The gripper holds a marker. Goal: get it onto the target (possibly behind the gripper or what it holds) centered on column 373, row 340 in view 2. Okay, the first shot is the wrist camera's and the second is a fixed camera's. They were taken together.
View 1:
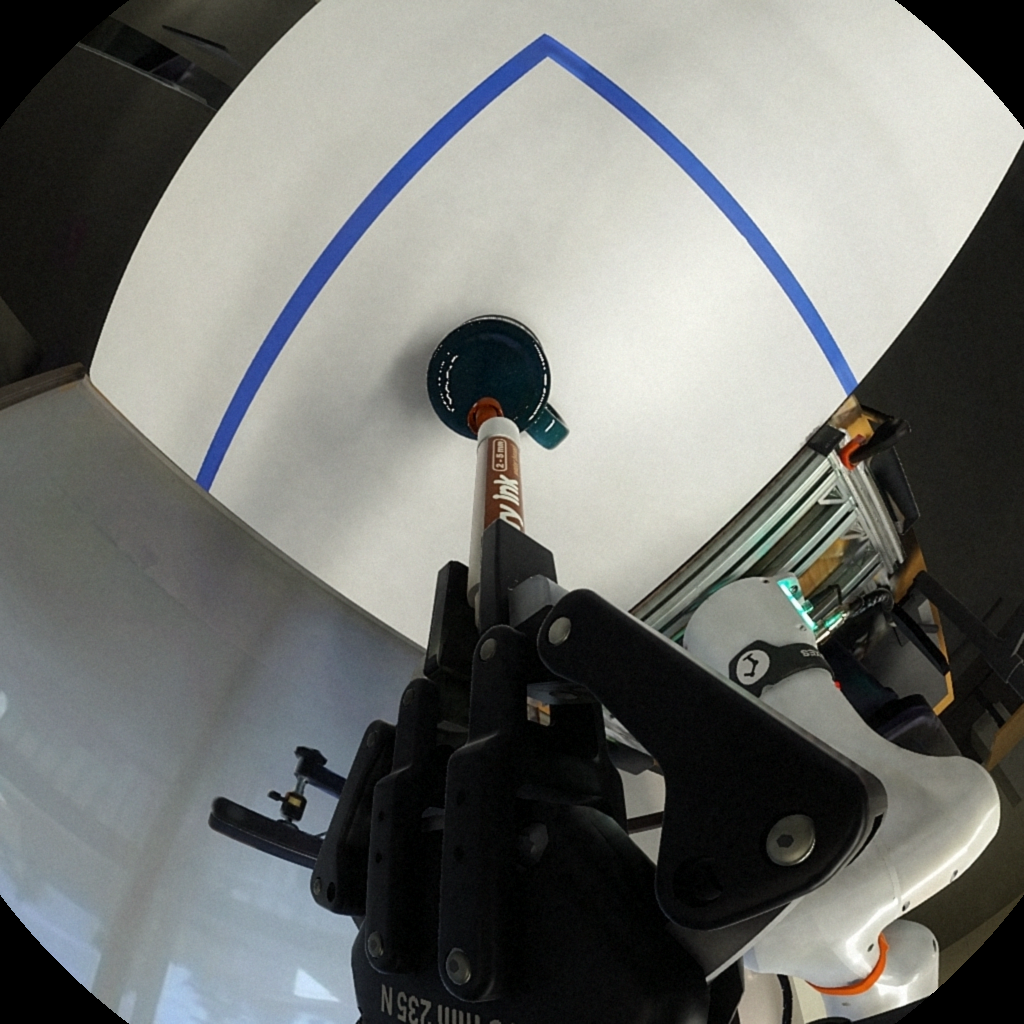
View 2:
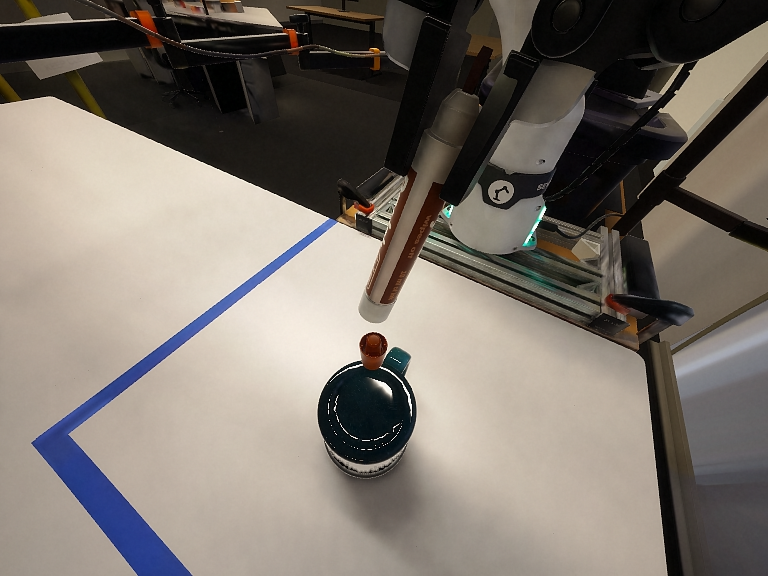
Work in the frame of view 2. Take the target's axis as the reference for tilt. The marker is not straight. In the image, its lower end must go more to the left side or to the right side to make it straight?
right
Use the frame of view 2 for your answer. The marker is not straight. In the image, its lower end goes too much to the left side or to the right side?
left
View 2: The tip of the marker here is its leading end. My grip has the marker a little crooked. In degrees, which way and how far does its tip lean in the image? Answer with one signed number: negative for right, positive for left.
12°
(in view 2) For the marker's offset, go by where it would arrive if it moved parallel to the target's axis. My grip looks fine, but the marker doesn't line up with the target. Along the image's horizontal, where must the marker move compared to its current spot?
To the right of it.
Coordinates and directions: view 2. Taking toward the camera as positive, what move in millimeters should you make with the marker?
6.6 mm
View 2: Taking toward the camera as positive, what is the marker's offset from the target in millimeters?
-6.6 mm
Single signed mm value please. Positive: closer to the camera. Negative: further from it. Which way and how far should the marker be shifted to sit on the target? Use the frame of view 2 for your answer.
6.6
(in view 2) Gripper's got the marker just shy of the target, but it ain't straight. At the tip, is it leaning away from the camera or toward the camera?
Toward
